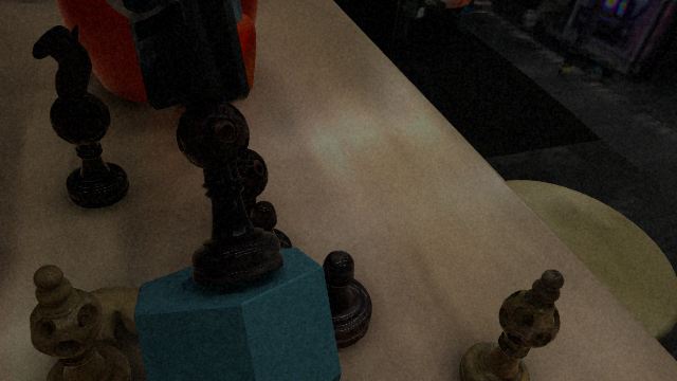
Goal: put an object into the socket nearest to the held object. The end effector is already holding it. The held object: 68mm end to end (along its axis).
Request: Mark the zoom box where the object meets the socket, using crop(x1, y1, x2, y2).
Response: crop(100, 20, 440, 360)
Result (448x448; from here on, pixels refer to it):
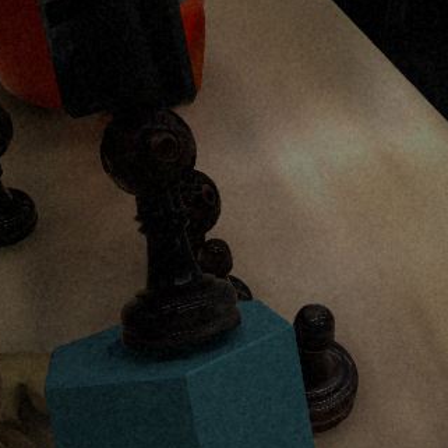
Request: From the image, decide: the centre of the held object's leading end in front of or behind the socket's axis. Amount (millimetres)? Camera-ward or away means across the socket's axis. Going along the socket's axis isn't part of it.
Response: In front, 10.3 mm
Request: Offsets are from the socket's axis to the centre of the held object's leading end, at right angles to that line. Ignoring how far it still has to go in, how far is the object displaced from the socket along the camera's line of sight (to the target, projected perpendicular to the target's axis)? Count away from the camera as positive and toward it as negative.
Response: -10.3 mm
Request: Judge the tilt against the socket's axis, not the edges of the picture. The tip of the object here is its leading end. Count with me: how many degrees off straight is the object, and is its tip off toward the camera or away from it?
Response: 1.7 degrees, toward the camera.
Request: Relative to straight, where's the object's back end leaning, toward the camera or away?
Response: It's leaning away from the camera.
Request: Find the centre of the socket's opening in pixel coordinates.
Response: x=167, y=336
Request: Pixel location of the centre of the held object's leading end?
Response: x=184, y=332
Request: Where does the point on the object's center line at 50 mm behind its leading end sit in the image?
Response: x=142, y=122
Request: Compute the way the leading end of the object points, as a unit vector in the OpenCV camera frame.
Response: [0.17, 0.98, 0.10]
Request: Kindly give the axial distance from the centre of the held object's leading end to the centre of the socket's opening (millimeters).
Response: 2.7 mm
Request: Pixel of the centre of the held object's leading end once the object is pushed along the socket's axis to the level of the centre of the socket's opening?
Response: x=186, y=343
